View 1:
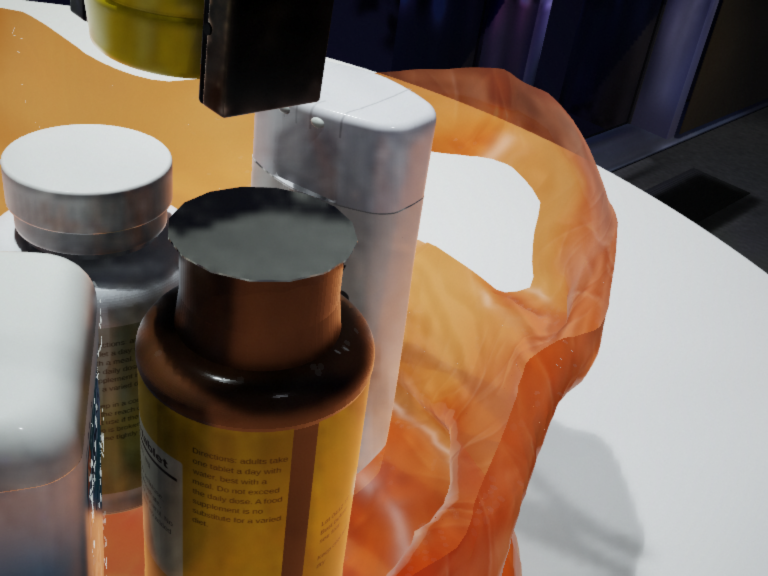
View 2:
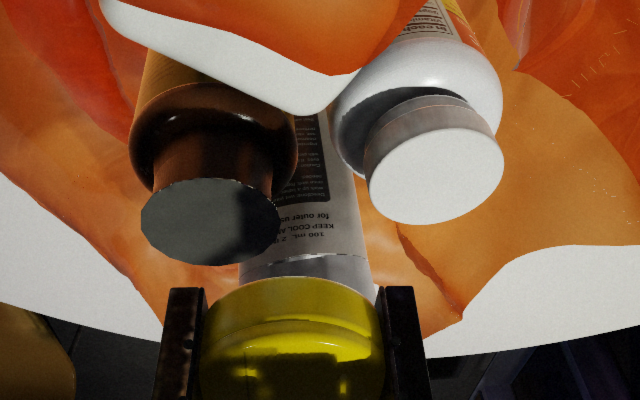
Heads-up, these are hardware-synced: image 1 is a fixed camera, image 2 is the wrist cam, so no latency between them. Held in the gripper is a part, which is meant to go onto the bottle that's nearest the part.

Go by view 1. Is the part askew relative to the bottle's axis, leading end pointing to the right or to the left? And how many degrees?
1° right
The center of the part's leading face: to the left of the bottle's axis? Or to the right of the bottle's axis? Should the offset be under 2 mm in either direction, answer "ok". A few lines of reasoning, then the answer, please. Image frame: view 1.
Leading end at (201, 32), bottle at (263, 229)
Gap along the axis ≈ 33.3 mm
Pushed straight on, it lands at (199, 192)
Its miss has a component of 64.9 px to the left
Scale that way ≈ 5.05 px/mm
Offset = 64.9 / 5.05 = 12.9 mm
Final answer: Left
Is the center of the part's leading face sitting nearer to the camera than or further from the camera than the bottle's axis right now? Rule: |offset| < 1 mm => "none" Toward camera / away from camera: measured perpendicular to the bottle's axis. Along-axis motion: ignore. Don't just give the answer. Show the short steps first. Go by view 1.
View 1: leading end at (201, 32), bottle at (263, 229)
View 2: leading end at (292, 330), bottle at (211, 226)
Let g be the gap along the axis, d the offset away from view 1's camera, and s the offset to the right in view 1
s ≈ -12.9 mm
In view 1 it looks 35.8 mm out along the axis: 0.87 g + 0.49 d + 0.02 s = 35.8
In view 2 it looks 18.9 mm across the axis (right is positive): 0.88 d - 0.48 s = 18.9
Solving: g = 33.3 mm, d = 14.4 mm
Final answer: Further
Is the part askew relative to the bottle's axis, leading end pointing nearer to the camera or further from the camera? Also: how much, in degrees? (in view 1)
5° further
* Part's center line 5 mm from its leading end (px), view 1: (200, 6)
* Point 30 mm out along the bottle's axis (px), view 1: (271, 82)
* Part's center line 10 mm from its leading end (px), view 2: (292, 371)
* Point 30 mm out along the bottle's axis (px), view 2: (207, 327)
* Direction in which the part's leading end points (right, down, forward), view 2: [-0.05, -0.69, 0.72]
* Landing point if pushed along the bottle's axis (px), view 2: (284, 218)
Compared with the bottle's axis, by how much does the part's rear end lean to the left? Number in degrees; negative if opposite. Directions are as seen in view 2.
3
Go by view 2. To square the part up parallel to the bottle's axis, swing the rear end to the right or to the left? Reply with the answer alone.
Right
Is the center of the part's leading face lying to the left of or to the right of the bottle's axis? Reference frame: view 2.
Right
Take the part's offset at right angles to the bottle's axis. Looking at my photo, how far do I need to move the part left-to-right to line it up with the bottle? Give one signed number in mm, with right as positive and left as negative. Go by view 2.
-19.2 mm
